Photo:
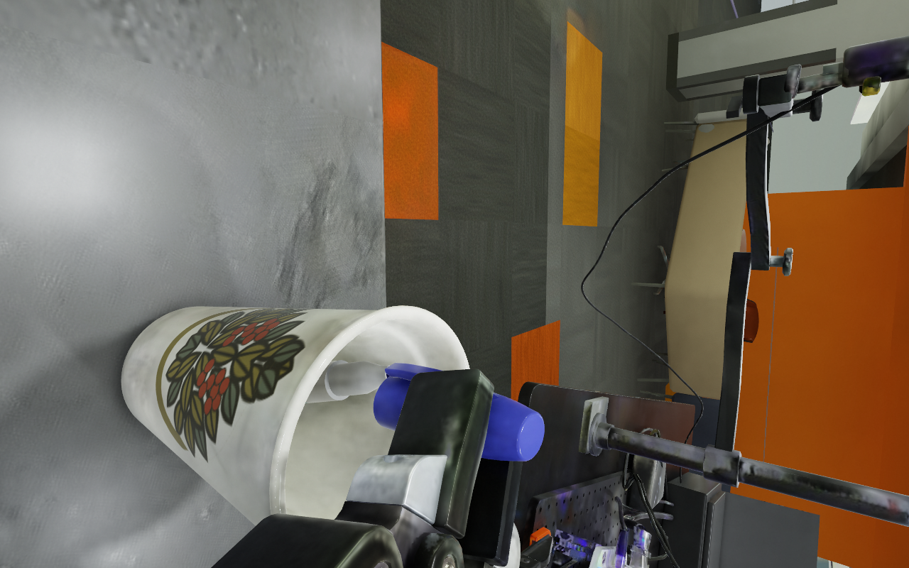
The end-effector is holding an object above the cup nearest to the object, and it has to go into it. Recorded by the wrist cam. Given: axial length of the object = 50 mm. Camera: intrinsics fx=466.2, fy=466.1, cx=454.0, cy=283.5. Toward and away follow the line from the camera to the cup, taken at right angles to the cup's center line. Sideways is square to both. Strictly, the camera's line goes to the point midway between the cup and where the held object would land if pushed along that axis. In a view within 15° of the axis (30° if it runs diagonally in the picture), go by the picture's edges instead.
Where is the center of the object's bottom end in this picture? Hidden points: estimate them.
x=395, y=399
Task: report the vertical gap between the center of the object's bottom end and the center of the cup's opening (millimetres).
3.7 mm
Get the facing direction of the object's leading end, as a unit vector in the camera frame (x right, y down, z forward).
[-0.76, -0.02, 0.65]
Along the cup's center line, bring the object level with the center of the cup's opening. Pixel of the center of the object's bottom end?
x=386, y=397
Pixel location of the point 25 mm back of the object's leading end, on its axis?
x=455, y=416
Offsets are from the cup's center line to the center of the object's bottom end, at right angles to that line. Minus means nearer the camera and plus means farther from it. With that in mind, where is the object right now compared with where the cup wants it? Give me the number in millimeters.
-12.4 mm
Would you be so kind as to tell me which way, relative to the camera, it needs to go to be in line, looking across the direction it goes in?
Away from the camera
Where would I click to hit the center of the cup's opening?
x=398, y=441
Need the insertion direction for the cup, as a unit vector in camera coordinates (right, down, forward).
[-0.80, -0.06, 0.60]
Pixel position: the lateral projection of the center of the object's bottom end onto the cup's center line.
x=406, y=444
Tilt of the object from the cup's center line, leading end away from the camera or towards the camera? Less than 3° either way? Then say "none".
Away
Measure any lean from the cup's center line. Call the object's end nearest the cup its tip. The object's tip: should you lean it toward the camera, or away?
toward
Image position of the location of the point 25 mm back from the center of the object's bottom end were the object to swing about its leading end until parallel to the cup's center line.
x=458, y=418
